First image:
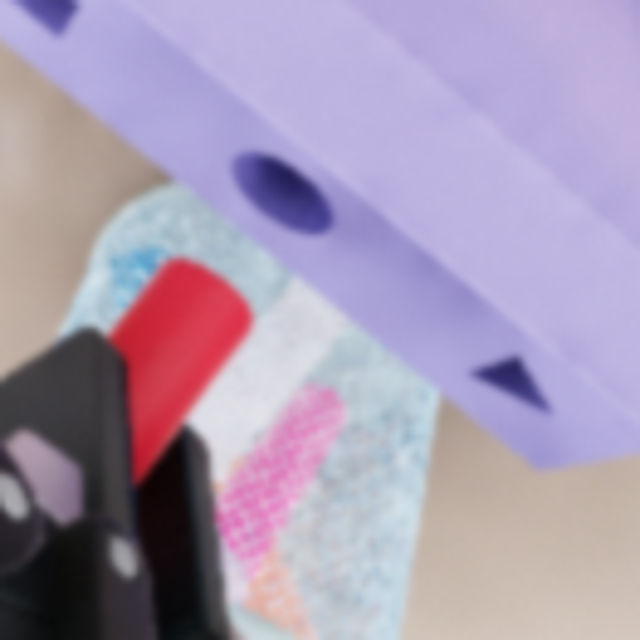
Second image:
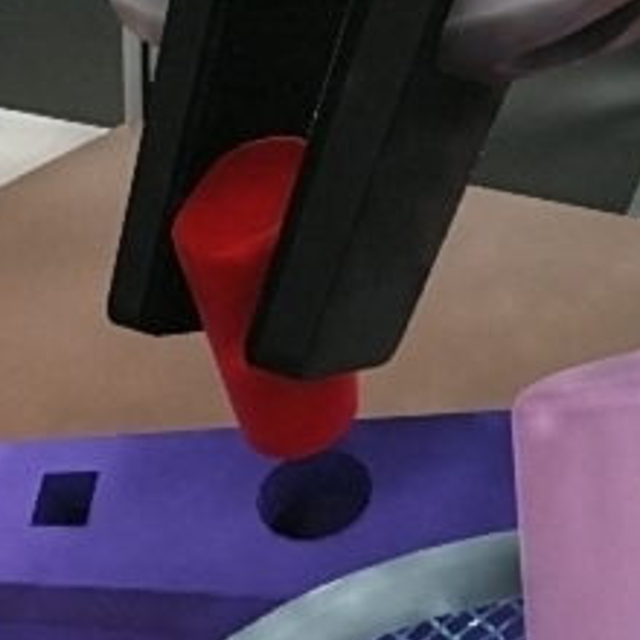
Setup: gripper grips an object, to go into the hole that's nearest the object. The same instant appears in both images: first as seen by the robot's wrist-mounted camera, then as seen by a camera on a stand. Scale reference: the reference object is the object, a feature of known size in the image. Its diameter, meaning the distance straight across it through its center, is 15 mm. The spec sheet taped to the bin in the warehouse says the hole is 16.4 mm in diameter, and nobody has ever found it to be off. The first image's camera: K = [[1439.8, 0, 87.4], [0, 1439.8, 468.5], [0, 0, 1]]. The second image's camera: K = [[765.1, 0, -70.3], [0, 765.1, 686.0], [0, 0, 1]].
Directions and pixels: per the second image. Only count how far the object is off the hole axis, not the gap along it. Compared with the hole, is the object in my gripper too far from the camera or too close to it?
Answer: It's too far from the camera.
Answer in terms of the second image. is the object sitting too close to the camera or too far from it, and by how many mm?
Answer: too far from the camera, 1.7 mm
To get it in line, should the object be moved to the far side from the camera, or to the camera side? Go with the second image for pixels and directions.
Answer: To the camera side, 1.7 mm.
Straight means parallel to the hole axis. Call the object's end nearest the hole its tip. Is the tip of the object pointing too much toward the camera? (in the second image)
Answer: No
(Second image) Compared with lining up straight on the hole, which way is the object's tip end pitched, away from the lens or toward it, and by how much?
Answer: Away from the lens, 3°
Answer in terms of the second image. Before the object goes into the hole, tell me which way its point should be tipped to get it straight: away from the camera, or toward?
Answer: Toward
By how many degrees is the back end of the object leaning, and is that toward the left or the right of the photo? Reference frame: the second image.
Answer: 2°, toward the left.
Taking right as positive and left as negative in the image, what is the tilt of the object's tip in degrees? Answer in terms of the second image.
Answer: 2°
